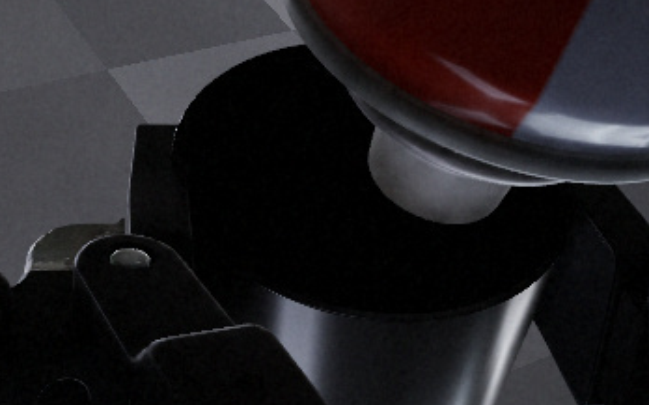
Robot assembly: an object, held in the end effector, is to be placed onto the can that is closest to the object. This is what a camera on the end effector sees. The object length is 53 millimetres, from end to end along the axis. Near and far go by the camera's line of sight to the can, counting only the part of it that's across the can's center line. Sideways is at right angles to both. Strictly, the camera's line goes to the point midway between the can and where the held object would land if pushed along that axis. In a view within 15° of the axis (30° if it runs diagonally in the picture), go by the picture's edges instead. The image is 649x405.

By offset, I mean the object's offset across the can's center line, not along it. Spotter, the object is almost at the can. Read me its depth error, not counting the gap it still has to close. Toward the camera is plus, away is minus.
-7.3 mm
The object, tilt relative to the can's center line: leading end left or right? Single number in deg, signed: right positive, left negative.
-7
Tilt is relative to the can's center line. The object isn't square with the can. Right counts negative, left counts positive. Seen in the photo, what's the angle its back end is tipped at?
-7°
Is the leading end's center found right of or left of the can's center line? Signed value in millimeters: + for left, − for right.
7.8
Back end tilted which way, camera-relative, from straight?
Away from the camera.
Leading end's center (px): [371, 163]
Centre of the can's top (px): [432, 178]
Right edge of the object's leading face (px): [572, 226]
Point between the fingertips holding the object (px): [343, 179]
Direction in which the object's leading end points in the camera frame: [0.03, -0.69, -0.72]
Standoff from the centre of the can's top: 7.3 mm
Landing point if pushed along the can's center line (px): [388, 121]
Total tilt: 8 degrees
